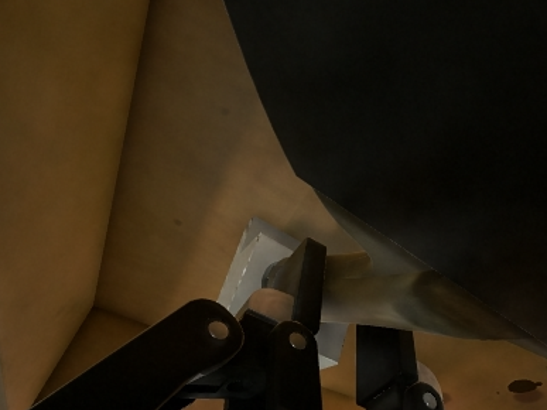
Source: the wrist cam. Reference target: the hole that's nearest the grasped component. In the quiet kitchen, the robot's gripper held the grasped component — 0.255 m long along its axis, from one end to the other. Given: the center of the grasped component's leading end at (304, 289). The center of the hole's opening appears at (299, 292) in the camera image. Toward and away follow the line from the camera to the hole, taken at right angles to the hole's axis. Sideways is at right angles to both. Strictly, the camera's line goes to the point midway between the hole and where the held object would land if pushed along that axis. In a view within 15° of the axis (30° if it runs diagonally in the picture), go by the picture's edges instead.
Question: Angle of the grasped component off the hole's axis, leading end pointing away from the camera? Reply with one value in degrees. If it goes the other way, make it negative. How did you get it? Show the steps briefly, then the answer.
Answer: Leading end at (304, 289)
50 mm back along its center line: (367, 290)
If it were straight, that would be at (377, 242)
The difference has a component of 28.2 px nearer to the camera
At about 2.39 px/mm, that's 28.2 / 2.39 = 11.8 mm
Its tail end leans asin(11.8 / 50) = 14° that way, so its leading end points further from the camera
=> +14
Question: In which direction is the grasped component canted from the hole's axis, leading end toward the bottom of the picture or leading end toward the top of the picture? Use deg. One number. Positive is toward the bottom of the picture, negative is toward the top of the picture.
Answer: -12
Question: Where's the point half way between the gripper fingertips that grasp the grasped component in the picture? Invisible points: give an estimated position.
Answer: (344, 282)
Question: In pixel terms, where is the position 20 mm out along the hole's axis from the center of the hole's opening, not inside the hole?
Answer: (322, 277)
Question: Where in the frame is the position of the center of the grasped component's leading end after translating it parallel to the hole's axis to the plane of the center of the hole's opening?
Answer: (299, 293)
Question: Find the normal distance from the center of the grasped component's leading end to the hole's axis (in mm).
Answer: 0.1 mm
